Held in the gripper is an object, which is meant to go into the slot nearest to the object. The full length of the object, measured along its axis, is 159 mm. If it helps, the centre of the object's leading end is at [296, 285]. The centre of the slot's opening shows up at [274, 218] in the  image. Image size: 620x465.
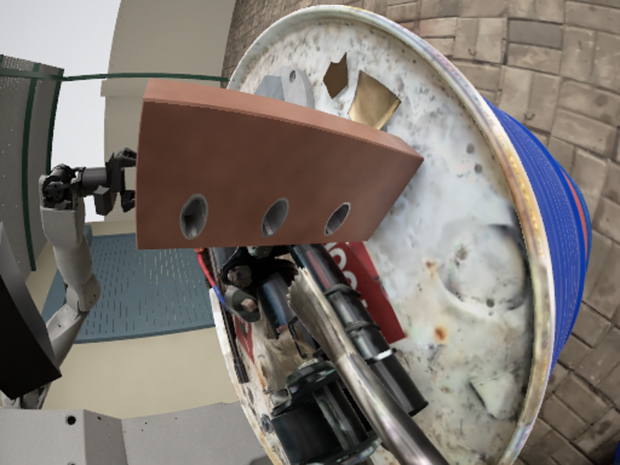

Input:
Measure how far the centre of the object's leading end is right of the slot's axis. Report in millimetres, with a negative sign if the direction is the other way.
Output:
-3
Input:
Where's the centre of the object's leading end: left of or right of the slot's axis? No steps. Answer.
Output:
left
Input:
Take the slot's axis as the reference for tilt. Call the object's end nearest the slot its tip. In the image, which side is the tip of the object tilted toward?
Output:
Left
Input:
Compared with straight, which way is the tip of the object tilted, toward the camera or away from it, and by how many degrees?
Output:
Away from the camera, 11.6°
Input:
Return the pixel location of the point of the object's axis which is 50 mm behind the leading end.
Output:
[387, 419]
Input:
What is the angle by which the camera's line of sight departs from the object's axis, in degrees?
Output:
51.6°
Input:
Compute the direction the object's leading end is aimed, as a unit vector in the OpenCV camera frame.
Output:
[-0.45, -0.53, 0.71]
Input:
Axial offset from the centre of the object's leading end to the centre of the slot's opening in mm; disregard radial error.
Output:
30 mm
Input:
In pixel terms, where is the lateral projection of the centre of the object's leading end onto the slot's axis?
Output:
[304, 281]
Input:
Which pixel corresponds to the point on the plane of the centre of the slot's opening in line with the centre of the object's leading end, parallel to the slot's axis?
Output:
[266, 221]
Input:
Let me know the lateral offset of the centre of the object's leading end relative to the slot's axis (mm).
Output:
3 mm
